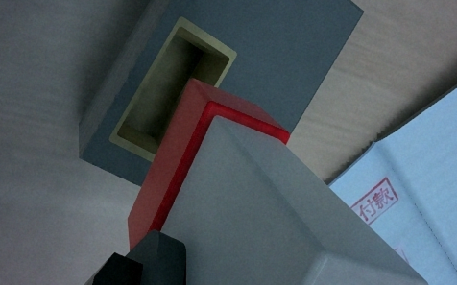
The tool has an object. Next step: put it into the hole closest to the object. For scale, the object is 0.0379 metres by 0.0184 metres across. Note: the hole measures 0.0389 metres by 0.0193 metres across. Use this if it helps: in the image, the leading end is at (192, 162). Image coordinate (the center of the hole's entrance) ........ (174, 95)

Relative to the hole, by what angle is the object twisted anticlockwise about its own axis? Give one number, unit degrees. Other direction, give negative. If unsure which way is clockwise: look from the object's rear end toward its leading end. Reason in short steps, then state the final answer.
Across its leading end, its midline runs from (161, 229) to (226, 91)
Matched to the hole, that would run from (151, 226) to (235, 96)
So it's rolled about 8° anticlockwise
Final answer: +8
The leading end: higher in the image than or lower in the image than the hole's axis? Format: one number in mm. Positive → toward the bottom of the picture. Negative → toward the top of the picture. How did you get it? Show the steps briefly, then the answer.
Leading end at (192, 162), hole at (174, 95)
Gap along the axis ≈ 38.4 mm
Pushed straight in, it lands at (164, 127)
Its miss has a component of 31.1 px toward the bottom of the picture
Scale that way ≈ 3.11 px/mm
Offset = 31.1 / 3.11 = 10.0 mm
Final answer: +10.0
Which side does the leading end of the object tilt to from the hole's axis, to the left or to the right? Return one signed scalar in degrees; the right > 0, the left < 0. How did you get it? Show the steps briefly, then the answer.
Leading end at (192, 162)
30 mm back along its center line: (222, 227)
If it were straight, that would be at (232, 212)
The difference has a component of 10.5 px to the left
At about 5.42 px/mm, that's 10.5 / 5.42 = 1.9 mm
Its rear end leans asin(1.9 / 30) = 4° that way, so its leading end points to the right
Final answer: +4
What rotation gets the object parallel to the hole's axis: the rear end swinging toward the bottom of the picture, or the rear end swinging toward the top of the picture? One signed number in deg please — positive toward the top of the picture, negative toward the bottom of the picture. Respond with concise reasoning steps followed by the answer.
Leading end at (192, 162)
30 mm back along its center line: (222, 227)
If it were straight, that would be at (232, 212)
The difference has a component of 14.5 px toward the bottom of the picture
At about 5.2 px/mm, that's 14.5 / 5.2 = 2.8 mm
Its rear end leans asin(2.8 / 30) = 5° that way, so its leading end points toward the top of the picture
Final answer: +5
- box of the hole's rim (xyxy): [115, 25, 230, 161]
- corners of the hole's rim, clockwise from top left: (179, 25), (230, 58), (169, 161), (115, 134)
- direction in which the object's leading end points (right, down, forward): [-0.26, -0.32, 0.91]
